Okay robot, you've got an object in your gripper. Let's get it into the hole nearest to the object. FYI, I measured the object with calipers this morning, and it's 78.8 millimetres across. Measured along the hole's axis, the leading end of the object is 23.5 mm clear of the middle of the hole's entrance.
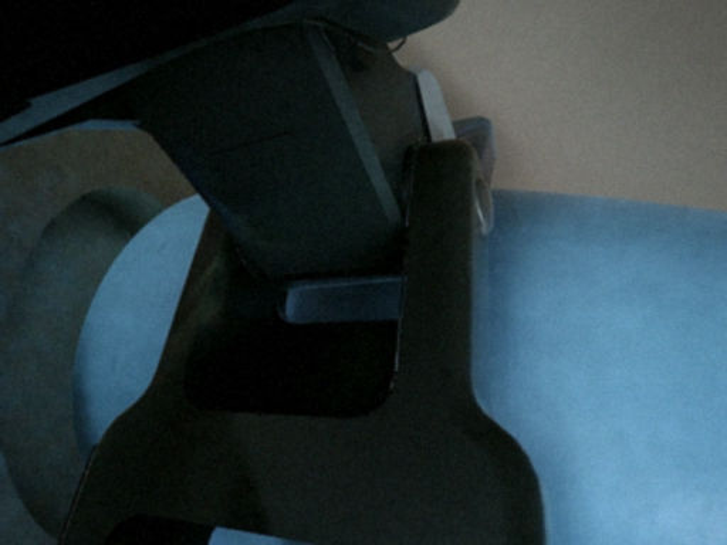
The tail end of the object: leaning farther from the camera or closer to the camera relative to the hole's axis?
Closer
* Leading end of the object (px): [245, 356]
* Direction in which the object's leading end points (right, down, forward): [-0.85, -0.03, 0.52]
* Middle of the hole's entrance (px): [145, 356]
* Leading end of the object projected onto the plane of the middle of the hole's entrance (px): [152, 360]
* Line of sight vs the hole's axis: 58.5°
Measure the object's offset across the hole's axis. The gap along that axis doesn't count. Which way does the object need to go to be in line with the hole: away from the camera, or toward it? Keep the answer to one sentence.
It needs to go toward the camera.
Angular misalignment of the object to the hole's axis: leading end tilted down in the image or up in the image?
Up
